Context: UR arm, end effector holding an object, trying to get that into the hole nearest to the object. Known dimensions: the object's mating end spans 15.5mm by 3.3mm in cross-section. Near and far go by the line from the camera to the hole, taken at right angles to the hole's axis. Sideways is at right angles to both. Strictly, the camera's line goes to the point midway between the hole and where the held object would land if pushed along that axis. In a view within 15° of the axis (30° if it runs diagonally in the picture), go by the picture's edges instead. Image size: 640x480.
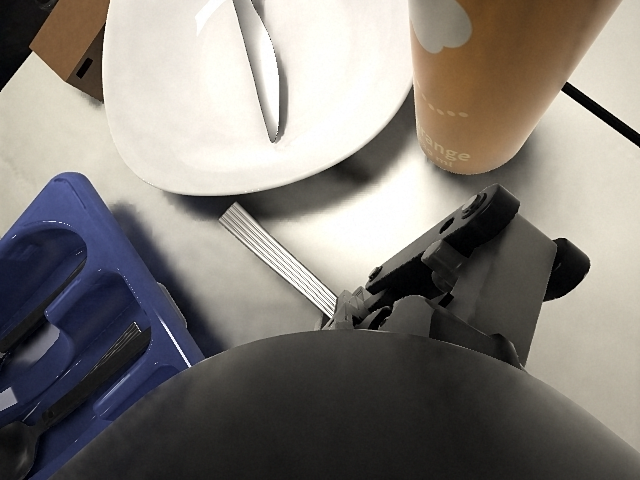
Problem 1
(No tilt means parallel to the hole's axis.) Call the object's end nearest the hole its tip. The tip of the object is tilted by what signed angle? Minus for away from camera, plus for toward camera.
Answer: -3.5°

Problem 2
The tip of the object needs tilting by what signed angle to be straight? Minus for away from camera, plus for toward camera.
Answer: +3.5°

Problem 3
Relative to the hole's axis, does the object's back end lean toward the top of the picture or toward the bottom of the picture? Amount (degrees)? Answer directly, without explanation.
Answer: up, 0.4°

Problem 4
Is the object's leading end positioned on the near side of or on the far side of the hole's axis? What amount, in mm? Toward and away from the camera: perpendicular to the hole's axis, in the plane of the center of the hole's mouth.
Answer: near side, 7 mm

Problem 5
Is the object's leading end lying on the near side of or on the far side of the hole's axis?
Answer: near side

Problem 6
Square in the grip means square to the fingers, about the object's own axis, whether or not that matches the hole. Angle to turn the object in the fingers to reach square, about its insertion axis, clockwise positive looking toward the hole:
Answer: -11.6°

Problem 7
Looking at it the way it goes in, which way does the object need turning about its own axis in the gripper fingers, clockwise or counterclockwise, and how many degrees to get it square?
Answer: 11.6° counterclockwise

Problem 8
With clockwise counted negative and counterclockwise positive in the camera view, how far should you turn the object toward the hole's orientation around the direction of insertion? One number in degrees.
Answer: +12.3°

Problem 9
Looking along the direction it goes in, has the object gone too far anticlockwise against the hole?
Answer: No
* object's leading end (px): (226, 210)
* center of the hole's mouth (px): (84, 68)
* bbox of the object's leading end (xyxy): [216, 200, 236, 221]
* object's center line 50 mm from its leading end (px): (285, 265)
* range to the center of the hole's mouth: 34.0 cm
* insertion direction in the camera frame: [-0.72, -0.62, 0.30]
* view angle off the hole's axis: 32.4°
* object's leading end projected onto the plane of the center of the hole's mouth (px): (71, 65)
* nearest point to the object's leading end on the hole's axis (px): (237, 209)
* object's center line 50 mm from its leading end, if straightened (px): (286, 267)
